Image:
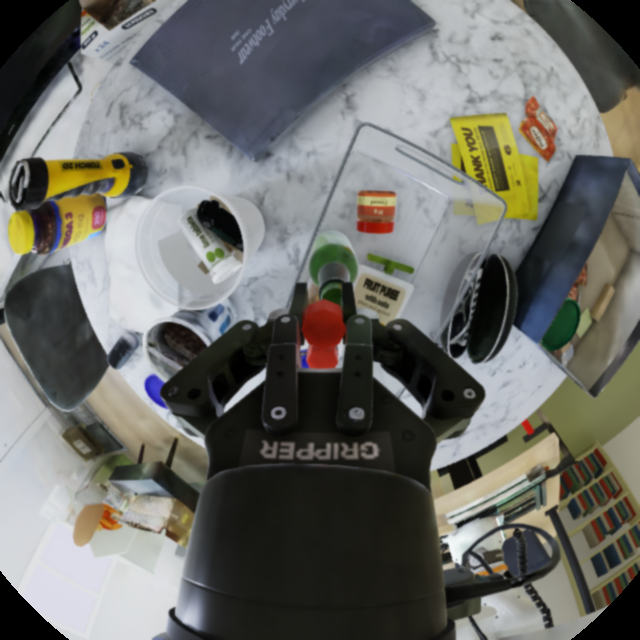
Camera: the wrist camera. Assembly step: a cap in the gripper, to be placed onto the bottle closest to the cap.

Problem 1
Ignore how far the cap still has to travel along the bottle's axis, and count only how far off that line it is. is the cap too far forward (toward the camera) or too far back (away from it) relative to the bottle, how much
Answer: too far forward, 2 mm
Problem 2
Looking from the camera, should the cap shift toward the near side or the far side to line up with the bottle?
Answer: Far side
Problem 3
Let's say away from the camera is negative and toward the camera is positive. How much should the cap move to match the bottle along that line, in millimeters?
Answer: -2 mm
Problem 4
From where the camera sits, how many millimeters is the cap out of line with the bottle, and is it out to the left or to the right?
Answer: 7 mm, to the left
